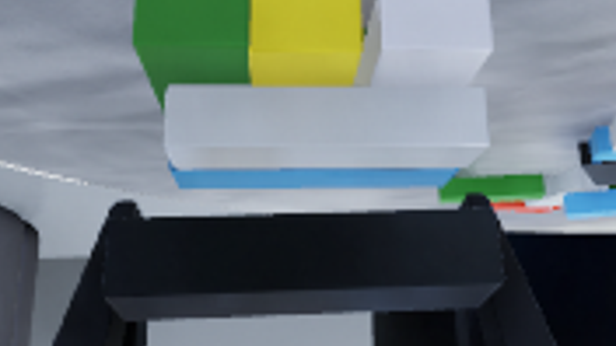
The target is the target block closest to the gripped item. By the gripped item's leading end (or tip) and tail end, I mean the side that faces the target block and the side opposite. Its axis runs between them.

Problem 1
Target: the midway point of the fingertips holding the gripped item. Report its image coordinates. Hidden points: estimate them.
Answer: (302, 208)

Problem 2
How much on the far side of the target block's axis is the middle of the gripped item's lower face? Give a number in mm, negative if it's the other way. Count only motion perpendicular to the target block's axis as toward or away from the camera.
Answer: 0.2

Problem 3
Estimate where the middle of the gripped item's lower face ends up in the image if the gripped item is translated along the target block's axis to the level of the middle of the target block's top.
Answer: (302, 70)

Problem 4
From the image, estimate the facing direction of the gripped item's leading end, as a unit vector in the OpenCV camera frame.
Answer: [-0.05, -0.88, 0.47]

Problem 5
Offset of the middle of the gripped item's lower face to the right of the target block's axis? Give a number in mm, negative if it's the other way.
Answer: -0.3

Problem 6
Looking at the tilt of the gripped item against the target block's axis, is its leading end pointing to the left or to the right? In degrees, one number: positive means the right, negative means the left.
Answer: -1

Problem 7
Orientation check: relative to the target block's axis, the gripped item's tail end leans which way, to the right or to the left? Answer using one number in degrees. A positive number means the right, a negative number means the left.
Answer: 1

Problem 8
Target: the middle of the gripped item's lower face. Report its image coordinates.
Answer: (304, 229)

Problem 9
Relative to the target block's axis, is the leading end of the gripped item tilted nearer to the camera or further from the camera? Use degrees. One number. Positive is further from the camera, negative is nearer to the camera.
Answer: 8

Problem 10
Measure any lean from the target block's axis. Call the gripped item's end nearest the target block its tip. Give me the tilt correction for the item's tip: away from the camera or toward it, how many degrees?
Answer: Toward the camera, 8°
